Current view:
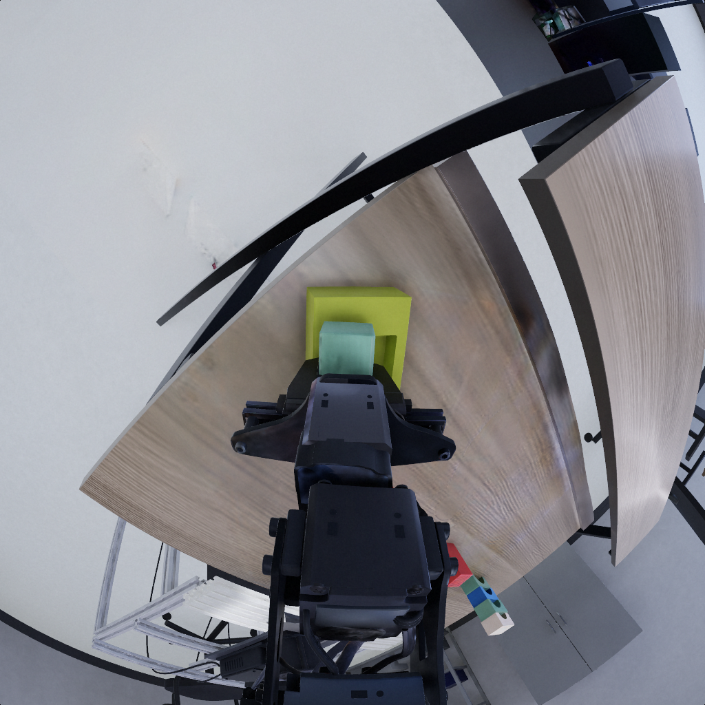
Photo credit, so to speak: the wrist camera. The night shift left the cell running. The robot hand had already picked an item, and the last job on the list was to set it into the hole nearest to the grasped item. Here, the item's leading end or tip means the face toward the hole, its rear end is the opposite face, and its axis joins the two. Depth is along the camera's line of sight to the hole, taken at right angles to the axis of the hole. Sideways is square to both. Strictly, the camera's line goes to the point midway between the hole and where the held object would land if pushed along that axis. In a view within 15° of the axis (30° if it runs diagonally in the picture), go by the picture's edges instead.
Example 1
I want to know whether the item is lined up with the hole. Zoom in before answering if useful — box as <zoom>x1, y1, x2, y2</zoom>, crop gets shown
<zoom>250, 280, 450, 480</zoom>
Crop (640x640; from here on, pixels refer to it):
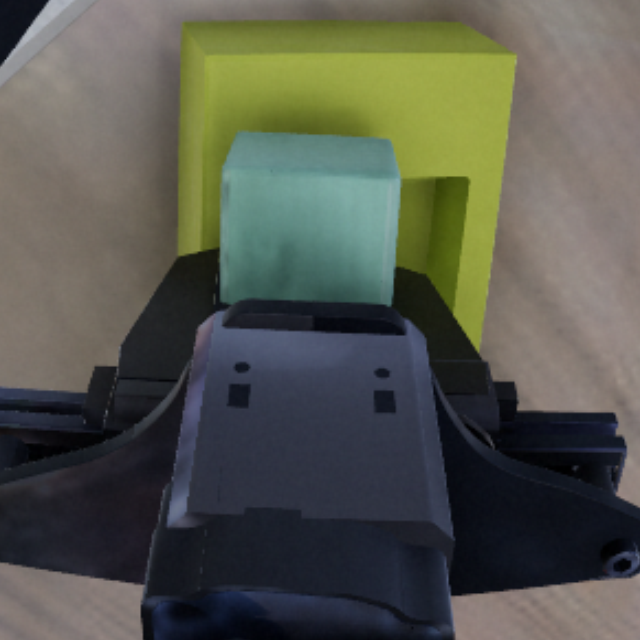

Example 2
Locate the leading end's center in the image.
(307,289)

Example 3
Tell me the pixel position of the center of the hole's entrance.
(383,322)

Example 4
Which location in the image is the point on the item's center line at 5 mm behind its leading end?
(306,298)

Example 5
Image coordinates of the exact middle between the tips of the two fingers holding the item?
(305,306)

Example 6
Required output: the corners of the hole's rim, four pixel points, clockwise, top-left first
(319,180), (470,175), (437,440), (302,456)

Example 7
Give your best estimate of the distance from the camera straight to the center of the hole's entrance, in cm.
23.3 cm

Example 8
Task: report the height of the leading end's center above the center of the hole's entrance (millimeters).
9.7 mm

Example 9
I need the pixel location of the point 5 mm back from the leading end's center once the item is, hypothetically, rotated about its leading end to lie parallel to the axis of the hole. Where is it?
(313,301)

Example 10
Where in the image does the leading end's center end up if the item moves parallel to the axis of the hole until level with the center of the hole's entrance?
(294,268)

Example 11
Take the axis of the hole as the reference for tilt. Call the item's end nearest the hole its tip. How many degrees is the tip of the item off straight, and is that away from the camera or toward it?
14°, away from the camera

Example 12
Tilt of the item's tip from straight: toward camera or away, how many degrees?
Away, 14°

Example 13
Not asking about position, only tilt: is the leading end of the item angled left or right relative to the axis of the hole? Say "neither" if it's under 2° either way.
Right

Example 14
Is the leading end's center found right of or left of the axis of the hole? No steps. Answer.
Left

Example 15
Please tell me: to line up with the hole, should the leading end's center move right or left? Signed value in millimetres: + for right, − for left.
9.4

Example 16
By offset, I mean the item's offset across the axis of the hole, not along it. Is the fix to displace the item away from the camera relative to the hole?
Yes

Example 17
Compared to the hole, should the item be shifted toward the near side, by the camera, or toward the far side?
Toward the far side, 22.4 mm.

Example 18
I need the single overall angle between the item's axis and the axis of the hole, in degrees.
17°
